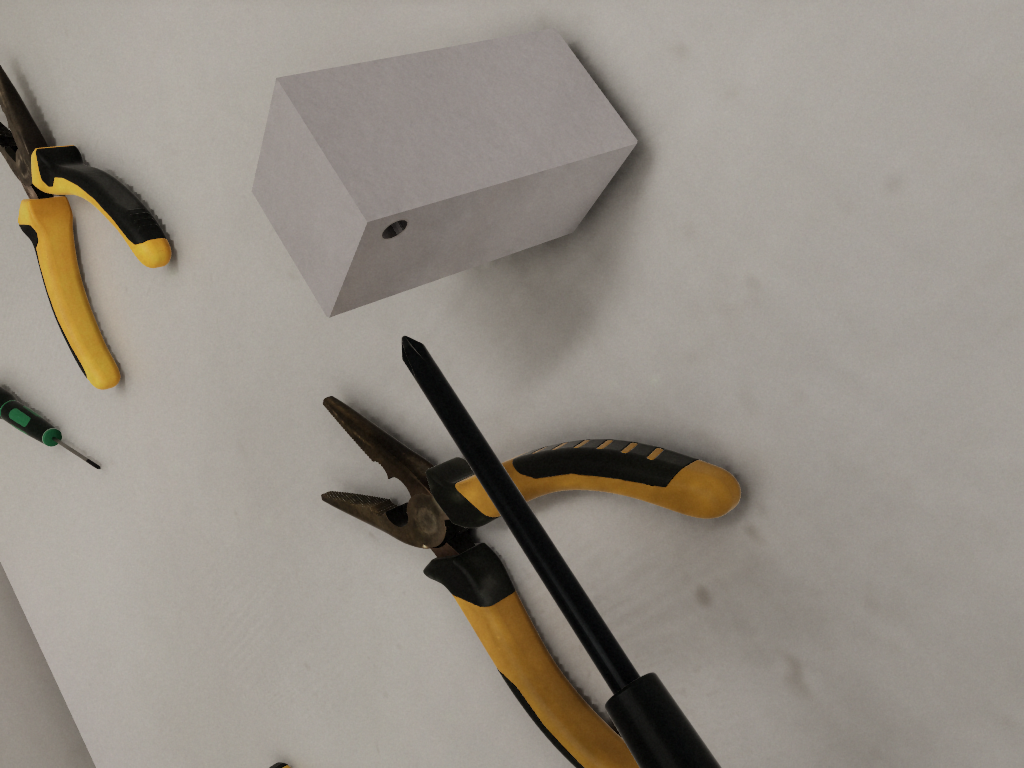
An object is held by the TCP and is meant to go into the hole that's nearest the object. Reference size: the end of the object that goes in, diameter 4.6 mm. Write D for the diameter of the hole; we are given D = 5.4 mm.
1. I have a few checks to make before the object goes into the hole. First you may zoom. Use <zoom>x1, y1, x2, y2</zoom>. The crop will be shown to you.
<zoom>270, 180, 600, 510</zoom>
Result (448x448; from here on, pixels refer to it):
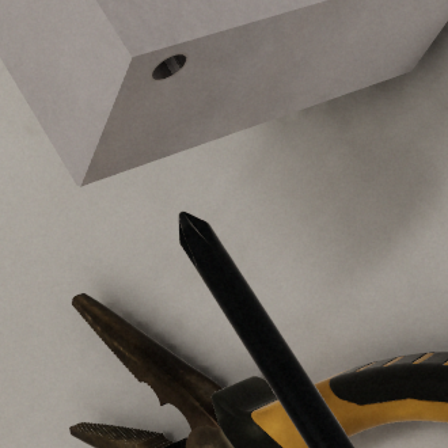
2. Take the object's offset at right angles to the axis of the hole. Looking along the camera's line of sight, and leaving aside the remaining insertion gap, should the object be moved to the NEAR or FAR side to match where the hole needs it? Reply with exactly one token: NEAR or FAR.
FAR
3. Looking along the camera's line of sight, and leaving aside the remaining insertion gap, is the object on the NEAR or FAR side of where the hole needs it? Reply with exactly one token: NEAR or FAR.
NEAR
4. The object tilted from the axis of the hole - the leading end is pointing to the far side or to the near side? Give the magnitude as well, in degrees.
15.0 deg to the far side
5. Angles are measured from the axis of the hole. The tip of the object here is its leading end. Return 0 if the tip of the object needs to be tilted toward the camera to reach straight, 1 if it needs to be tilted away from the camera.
0
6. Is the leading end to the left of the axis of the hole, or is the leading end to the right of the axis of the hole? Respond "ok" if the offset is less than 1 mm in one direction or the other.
Left
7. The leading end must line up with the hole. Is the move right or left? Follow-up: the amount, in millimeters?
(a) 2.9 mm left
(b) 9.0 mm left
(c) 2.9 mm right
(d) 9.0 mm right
d
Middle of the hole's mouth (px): x=169, y=67
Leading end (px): x=181, y=213
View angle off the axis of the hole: 65.2 deg
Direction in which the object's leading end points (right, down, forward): [-0.50, -0.73, 0.46]
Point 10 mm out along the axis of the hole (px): x=206, y=125
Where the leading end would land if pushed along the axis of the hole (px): x=107, y=93
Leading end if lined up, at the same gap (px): x=243, y=183
